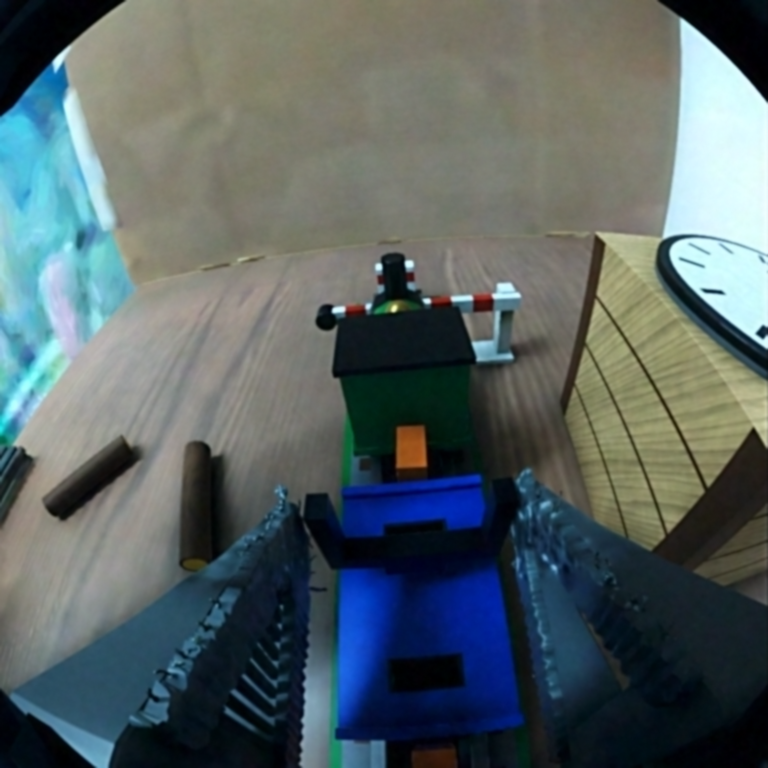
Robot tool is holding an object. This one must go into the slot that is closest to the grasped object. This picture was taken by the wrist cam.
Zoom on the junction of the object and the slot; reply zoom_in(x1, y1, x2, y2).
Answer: zoom_in(320, 470, 500, 650)
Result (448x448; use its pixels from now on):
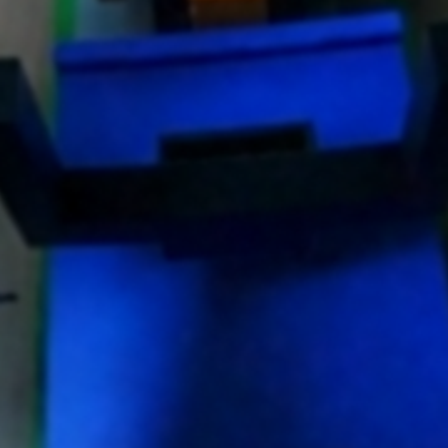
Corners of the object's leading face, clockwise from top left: (166, 217), (306, 205), (311, 254), (167, 265)
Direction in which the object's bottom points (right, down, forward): [0.10, 0.75, 0.65]
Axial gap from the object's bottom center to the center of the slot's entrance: 6.8 mm
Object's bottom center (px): (238, 236)
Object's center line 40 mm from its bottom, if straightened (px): (223, 94)
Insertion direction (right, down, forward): [0.10, 0.74, 0.66]
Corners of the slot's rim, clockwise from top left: (164, 139), (306, 127), (314, 184), (166, 197)

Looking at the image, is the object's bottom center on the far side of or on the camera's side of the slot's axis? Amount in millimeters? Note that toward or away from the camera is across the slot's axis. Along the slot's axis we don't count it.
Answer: Camera's side, 14.8 mm

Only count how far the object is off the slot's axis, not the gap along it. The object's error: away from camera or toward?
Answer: Toward the camera.

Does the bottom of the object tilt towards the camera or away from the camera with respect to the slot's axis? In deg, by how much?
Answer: Towards, 0.7°
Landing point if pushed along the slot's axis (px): (239, 253)
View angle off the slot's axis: 25.9°
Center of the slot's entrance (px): (238, 162)
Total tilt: 0.9°
